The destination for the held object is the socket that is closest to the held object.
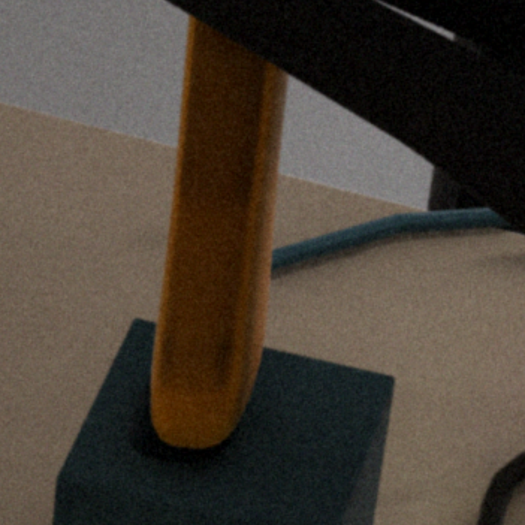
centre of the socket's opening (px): [188, 412]
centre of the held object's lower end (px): [198, 419]
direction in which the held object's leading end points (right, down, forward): [-0.10, 0.73, 0.67]
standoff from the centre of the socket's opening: 1 mm
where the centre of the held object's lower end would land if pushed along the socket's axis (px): [197, 428]
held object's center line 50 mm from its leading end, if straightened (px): [241, 50]

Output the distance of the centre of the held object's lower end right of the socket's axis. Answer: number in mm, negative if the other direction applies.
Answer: 1

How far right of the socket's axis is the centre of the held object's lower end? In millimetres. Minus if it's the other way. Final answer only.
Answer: 1

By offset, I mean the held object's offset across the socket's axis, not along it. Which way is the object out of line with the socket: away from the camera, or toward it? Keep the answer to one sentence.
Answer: It is out of line toward the camera.

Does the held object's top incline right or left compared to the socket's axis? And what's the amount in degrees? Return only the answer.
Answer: 0°

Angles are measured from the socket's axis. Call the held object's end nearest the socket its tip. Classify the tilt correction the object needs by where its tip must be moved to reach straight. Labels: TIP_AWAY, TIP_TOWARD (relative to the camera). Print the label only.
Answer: TIP_TOWARD

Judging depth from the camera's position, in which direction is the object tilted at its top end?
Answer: Toward the camera's position
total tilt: 5°
